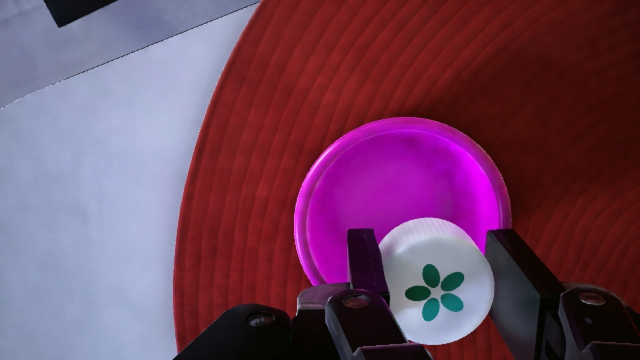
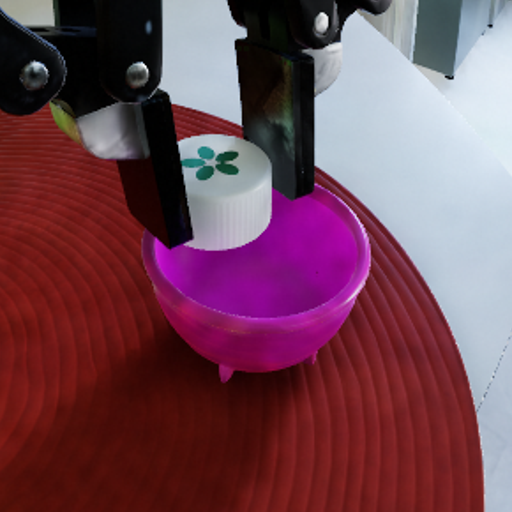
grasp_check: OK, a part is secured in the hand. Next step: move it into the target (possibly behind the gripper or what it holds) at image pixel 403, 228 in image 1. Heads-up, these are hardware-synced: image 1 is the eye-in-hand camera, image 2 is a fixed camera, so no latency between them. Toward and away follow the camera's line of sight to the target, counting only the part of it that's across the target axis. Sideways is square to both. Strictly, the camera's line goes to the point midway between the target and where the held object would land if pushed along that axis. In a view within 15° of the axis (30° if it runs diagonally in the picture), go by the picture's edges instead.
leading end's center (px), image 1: [425, 268]
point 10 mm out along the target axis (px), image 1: [410, 239]
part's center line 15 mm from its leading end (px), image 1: [436, 291]
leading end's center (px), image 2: [214, 214]
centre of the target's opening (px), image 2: [256, 235]
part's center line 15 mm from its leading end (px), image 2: [211, 166]
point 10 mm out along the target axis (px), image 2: [257, 204]
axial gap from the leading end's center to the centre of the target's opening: 1.8 mm
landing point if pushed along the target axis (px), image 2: [214, 219]
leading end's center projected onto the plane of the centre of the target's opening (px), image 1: [423, 266]
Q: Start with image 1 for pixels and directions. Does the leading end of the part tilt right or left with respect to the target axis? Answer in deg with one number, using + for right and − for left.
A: +1
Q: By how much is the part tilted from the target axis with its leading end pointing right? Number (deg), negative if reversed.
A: +1
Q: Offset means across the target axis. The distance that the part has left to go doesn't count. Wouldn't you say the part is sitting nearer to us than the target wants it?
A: No
